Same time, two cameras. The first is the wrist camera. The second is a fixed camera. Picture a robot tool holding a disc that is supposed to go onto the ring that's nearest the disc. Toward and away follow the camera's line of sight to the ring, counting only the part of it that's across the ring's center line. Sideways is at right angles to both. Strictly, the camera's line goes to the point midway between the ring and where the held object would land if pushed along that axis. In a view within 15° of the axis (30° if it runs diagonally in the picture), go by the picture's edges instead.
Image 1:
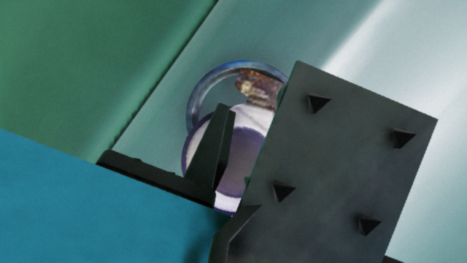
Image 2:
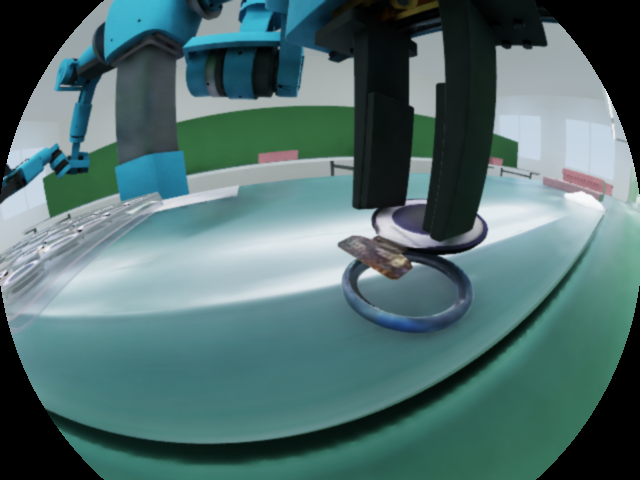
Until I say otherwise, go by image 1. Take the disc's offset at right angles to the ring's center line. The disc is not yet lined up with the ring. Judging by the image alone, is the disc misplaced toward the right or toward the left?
Toward the left
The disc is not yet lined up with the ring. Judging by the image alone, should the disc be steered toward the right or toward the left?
Toward the right
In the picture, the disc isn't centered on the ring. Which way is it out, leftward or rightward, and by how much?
Leftward, 0.9 mm
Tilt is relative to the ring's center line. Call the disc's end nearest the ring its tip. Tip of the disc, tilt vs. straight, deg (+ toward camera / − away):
-7°
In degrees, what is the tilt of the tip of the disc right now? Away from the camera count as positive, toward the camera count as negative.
+7°
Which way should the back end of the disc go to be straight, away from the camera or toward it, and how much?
Away from the camera, 7 degrees.
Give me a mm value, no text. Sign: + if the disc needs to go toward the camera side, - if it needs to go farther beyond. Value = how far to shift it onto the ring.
4.1
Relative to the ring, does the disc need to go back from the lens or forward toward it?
Forward toward the lens, 4.1 mm.
